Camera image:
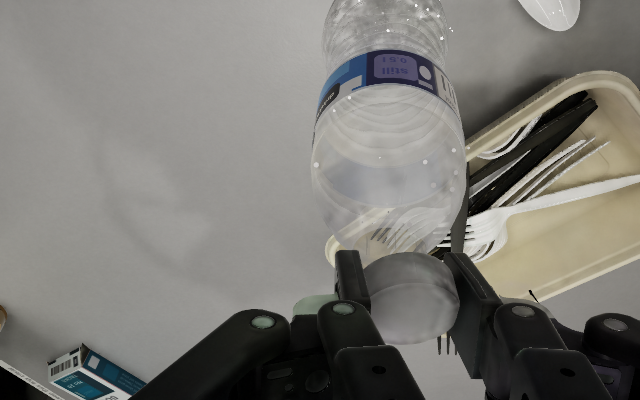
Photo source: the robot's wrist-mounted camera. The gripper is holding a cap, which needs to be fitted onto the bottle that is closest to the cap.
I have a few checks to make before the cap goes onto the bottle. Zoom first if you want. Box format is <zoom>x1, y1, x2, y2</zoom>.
<zoom>330, 210, 500, 380</zoom>
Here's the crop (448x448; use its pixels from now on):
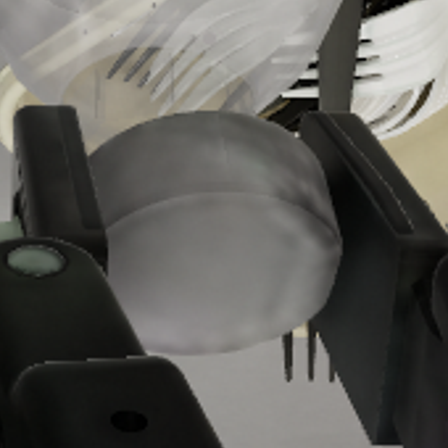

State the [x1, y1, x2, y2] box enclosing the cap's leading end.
[64, 106, 323, 274]

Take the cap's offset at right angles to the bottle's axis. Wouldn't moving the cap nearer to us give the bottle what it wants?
No

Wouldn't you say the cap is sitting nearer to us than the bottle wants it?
Yes

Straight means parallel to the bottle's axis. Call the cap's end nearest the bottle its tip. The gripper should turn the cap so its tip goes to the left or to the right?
So the tip goes to the right.

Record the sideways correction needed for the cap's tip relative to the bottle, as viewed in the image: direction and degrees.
Right, 5°

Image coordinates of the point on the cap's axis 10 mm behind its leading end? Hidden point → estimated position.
(205, 266)

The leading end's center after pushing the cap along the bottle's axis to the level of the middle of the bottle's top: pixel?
(190, 132)

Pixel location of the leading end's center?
(193, 195)

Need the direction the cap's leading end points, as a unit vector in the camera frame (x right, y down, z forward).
[-0.02, -0.66, 0.75]

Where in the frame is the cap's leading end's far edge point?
(195, 274)

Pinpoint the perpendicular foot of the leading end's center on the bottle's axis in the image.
(159, 231)

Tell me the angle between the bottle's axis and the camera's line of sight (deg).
50 deg

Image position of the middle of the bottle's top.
(158, 169)
